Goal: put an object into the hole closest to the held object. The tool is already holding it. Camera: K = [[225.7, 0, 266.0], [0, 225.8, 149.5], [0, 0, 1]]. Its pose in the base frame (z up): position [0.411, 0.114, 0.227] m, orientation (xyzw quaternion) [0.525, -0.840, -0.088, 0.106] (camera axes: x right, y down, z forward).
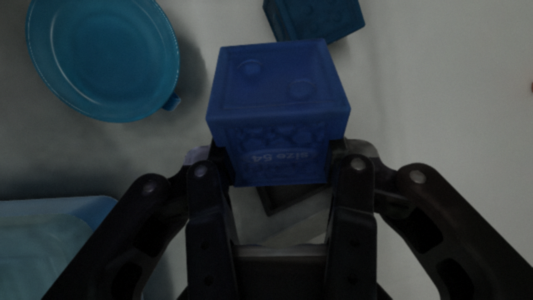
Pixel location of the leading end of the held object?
[278, 148]
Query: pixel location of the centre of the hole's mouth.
[292, 159]
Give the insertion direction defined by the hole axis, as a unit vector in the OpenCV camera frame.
[0.32, 0.59, 0.74]
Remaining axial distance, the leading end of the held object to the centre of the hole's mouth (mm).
18 mm
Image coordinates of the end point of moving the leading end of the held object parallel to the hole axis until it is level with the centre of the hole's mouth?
[286, 164]
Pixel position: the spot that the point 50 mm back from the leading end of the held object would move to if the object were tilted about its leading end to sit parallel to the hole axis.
[248, 82]
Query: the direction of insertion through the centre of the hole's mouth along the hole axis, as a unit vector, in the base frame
[-0.85, 0.00, -0.53]
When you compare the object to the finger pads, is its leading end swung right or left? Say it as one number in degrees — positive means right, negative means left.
0
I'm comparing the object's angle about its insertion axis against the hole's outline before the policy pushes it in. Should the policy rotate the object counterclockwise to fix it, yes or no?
Yes.
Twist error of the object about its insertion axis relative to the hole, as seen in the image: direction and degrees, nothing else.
clockwise 19°
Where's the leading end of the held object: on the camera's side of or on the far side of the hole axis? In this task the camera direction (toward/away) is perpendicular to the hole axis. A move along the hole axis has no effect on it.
camera's side
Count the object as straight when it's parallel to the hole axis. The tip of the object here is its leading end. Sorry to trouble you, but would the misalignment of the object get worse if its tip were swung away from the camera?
Yes
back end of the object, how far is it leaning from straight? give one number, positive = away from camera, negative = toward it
-4°
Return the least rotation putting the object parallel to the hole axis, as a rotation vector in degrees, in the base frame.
[-7, 5, 11]
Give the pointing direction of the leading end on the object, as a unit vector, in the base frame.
[-0.78, 0.23, -0.58]
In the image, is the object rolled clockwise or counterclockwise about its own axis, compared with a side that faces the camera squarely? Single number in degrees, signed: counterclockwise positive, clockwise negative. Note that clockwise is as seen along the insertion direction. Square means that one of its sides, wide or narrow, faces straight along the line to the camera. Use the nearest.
1
